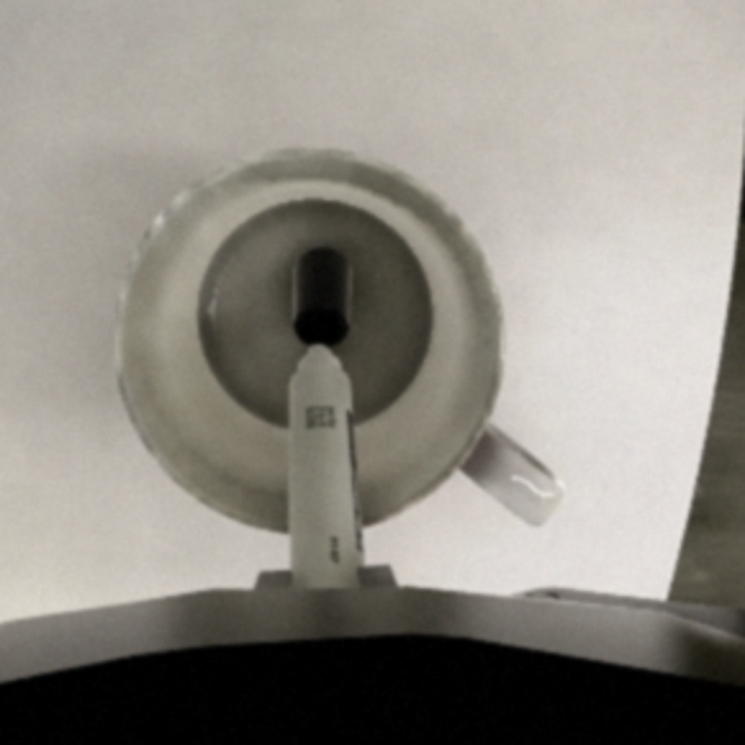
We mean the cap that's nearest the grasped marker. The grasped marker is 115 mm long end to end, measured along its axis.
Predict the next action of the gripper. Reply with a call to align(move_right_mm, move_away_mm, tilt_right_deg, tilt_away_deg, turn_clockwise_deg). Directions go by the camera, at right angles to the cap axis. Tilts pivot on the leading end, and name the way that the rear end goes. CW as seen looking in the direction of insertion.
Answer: align(0.1, 0.3, -3, -1, 0)
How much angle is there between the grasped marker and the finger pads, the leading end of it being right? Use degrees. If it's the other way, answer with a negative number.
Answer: 0.8
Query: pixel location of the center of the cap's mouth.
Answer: (321,327)
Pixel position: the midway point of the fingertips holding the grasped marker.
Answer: (328,618)
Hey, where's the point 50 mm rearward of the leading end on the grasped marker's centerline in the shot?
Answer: (325,469)
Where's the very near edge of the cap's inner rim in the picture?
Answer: (322,309)
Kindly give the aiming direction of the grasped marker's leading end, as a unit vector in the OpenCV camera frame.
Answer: [-0.05, -0.64, 0.77]
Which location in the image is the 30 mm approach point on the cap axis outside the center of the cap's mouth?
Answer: (317,394)
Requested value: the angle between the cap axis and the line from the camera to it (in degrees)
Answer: 37.1 degrees
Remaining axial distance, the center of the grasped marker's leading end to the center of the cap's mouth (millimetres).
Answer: 6.4 mm
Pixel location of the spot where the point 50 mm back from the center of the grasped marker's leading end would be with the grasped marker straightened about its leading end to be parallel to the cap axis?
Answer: (313,466)
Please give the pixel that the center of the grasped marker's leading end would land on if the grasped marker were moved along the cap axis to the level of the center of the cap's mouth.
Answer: (320,327)
